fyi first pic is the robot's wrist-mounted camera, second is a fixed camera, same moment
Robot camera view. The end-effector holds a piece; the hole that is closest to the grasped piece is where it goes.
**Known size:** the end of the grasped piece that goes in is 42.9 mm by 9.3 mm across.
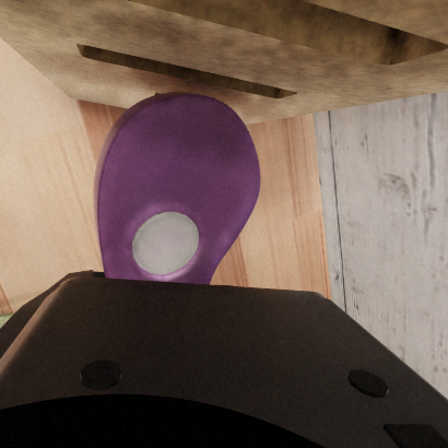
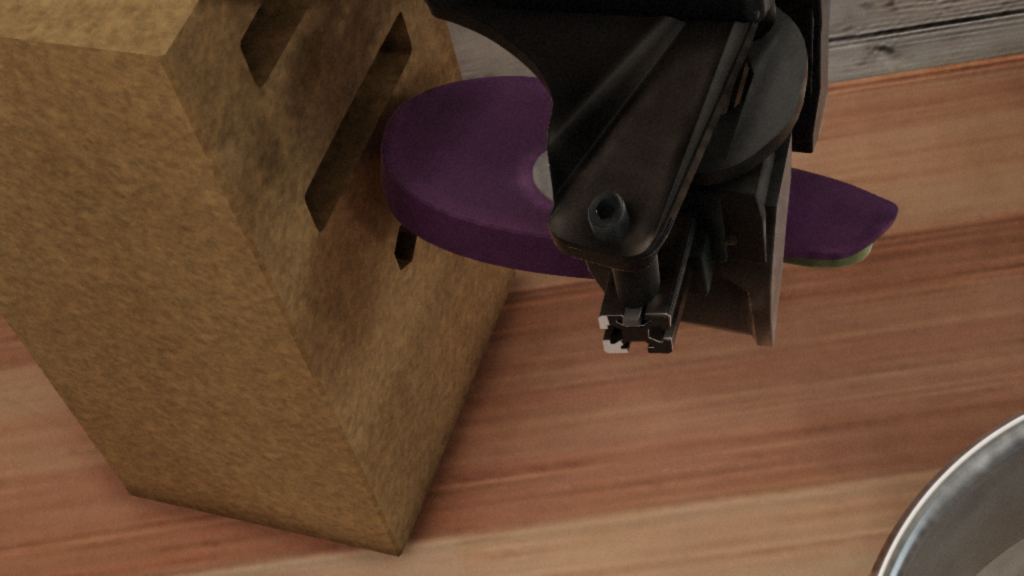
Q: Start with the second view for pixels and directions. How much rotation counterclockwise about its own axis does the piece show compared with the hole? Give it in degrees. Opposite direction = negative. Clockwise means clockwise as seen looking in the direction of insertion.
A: -12.3
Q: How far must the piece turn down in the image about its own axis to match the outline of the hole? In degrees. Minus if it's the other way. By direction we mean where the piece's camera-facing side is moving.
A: 12.3
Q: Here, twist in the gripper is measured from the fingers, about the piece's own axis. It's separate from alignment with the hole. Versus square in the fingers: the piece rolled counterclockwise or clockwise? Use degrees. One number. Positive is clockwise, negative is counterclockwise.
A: 17.3
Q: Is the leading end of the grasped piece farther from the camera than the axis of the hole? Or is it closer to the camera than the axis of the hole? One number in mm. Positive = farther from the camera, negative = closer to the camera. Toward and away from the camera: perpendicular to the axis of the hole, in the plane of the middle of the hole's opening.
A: 6.4
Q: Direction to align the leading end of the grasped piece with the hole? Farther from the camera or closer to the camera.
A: Closer
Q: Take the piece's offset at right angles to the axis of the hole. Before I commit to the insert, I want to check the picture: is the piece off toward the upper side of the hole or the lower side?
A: It's off toward the lower side in the picture.
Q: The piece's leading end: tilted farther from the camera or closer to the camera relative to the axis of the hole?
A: Closer
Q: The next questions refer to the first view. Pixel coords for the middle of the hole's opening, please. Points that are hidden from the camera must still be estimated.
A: [191, 74]
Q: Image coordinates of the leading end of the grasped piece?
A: [190, 92]
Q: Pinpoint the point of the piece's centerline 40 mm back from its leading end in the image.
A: [175, 249]
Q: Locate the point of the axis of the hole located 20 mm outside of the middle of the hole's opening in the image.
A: [176, 173]
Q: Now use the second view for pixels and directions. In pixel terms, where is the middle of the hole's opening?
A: [361, 119]
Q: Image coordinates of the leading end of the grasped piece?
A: [385, 142]
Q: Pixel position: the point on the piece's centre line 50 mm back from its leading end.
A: [669, 194]
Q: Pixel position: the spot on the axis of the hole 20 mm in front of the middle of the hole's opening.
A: [470, 133]
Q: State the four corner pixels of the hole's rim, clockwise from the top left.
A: [400, 8], [413, 50], [320, 236], [302, 196]
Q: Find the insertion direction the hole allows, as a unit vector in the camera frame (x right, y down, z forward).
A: [-0.93, -0.15, 0.33]
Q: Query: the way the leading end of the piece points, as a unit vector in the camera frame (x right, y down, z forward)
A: [-0.97, -0.19, 0.14]
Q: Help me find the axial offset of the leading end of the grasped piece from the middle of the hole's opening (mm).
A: 2.1 mm
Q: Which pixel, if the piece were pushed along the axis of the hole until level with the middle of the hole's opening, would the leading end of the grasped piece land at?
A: [374, 140]
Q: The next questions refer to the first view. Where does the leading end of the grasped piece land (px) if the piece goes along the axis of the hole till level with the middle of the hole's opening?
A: [191, 82]
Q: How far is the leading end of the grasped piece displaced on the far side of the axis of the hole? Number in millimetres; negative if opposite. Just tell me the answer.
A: 7.2
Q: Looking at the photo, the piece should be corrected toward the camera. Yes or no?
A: Yes
